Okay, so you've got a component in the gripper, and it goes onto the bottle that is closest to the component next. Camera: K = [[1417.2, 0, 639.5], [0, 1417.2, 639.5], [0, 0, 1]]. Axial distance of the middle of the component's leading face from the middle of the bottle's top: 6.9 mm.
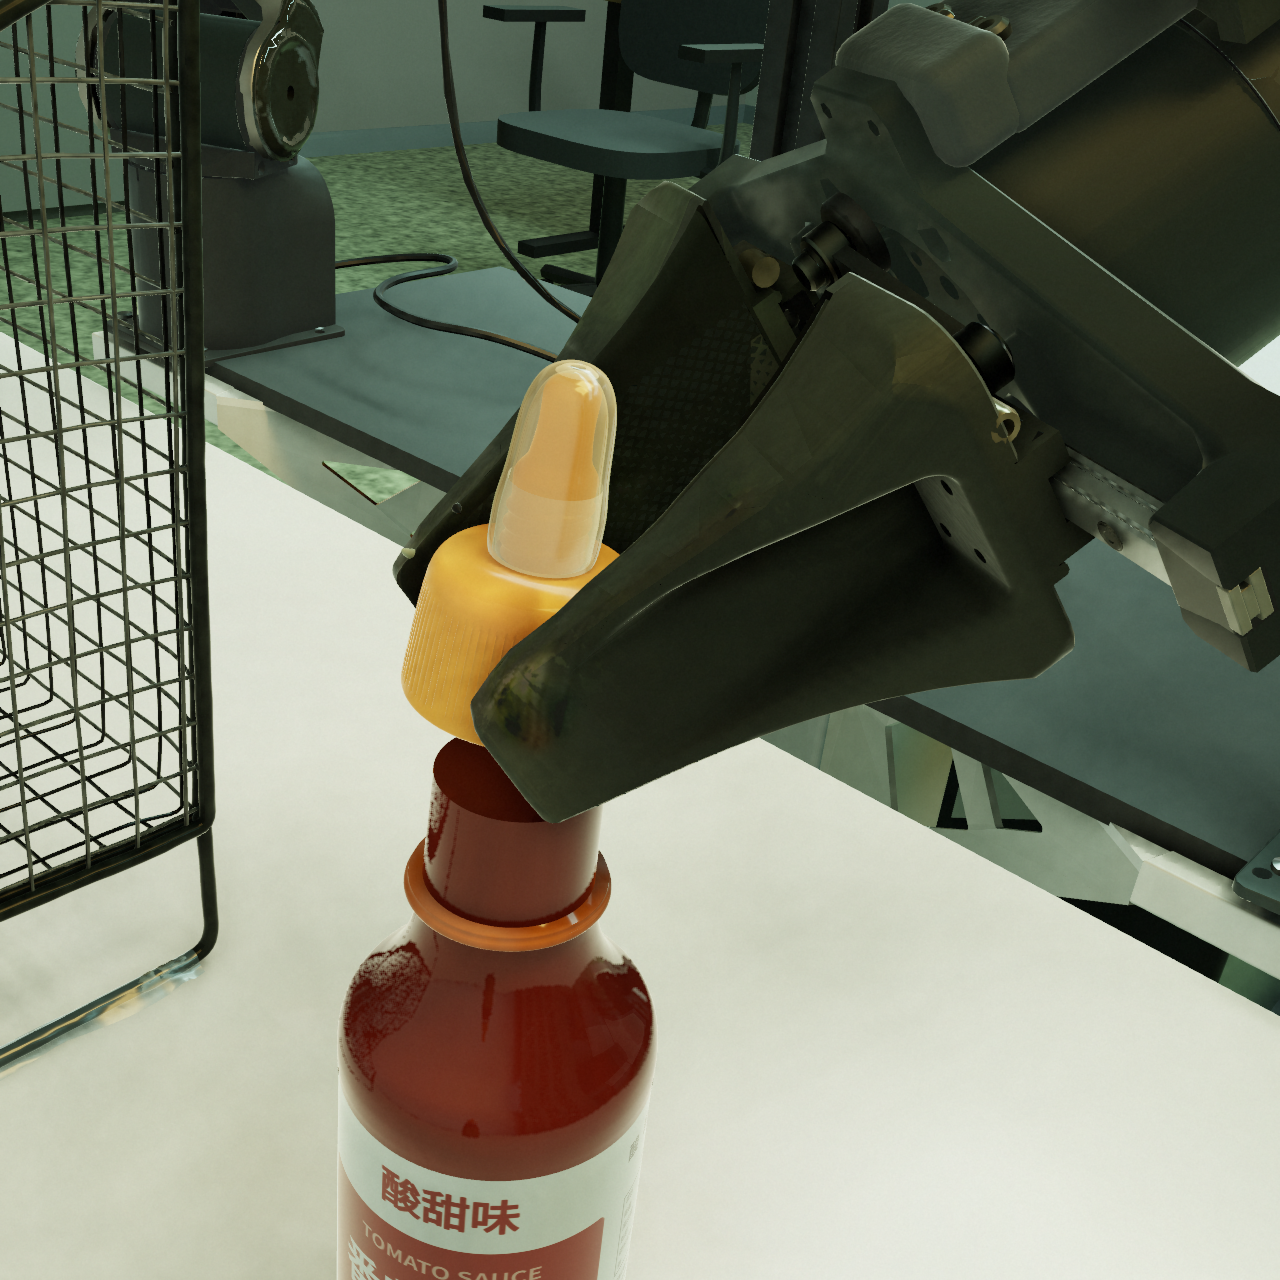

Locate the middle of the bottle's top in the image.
(520, 770)
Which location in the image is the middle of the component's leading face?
(513, 695)
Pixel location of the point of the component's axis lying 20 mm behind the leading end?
(537, 571)
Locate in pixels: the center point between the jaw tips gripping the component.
(466, 683)
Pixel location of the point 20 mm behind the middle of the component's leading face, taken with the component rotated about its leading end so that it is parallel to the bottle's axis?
(521, 570)
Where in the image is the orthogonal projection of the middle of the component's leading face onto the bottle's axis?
(523, 728)
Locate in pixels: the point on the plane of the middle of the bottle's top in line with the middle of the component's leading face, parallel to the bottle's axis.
(510, 735)
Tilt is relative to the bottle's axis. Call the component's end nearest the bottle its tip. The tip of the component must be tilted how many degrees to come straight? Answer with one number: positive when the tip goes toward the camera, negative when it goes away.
-2°
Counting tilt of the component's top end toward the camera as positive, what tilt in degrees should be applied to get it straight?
2°
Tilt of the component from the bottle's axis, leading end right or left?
left
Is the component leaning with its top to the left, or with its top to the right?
Top to the right
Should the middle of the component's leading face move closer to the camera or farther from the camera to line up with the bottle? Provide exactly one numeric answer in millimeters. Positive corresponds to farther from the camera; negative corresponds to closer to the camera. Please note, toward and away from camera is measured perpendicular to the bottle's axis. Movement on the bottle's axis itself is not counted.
-8.9
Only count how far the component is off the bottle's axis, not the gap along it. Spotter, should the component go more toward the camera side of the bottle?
Yes
